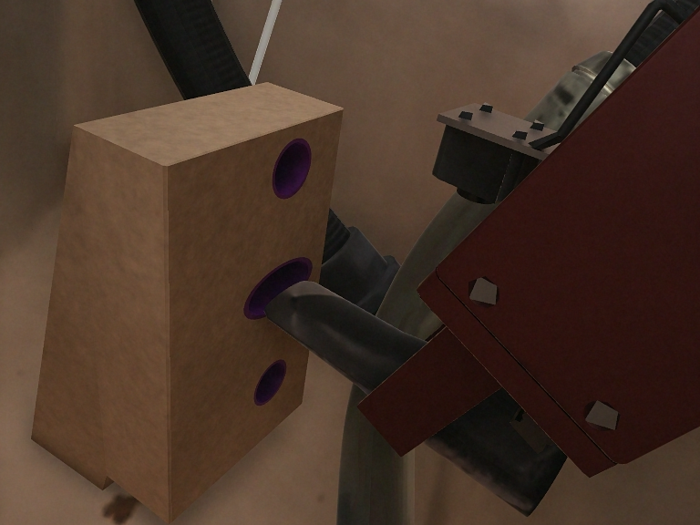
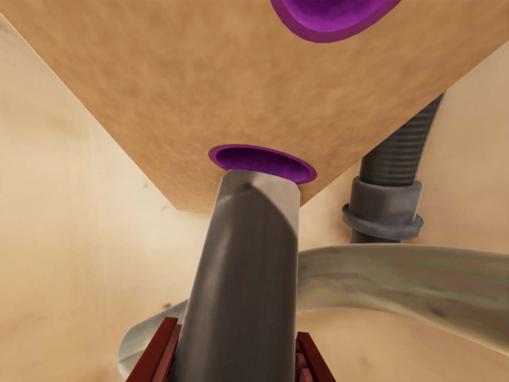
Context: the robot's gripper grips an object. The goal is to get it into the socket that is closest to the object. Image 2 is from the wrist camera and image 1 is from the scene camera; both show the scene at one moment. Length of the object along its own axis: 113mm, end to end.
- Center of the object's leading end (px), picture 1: [286, 295]
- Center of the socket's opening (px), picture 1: [280, 287]
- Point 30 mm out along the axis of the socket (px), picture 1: [344, 320]
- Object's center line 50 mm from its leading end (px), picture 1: [392, 365]
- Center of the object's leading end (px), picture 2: [263, 177]
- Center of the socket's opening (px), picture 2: [263, 167]
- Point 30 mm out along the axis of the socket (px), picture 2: [252, 248]
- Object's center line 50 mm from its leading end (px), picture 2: [239, 331]
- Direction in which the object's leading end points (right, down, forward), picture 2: [0.15, -0.93, 0.32]
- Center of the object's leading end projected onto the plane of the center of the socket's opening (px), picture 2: [263, 171]
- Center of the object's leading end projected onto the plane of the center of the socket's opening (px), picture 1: [280, 292]

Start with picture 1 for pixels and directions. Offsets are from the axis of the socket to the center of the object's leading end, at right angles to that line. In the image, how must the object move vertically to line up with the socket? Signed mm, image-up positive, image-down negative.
+1.8 mm

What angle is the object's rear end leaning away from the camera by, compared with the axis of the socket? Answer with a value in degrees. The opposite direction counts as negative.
5

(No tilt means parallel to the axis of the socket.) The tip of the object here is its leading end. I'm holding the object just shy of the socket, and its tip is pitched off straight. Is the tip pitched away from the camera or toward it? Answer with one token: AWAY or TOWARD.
TOWARD

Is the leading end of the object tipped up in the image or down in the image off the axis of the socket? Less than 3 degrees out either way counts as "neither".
Up

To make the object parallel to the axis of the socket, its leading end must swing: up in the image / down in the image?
Down

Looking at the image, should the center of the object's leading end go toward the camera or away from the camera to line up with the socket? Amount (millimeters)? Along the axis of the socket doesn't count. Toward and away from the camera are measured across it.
Toward, 2.4 mm

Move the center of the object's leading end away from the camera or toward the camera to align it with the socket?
Toward

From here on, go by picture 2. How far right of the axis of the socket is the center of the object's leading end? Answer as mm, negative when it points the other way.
0.3
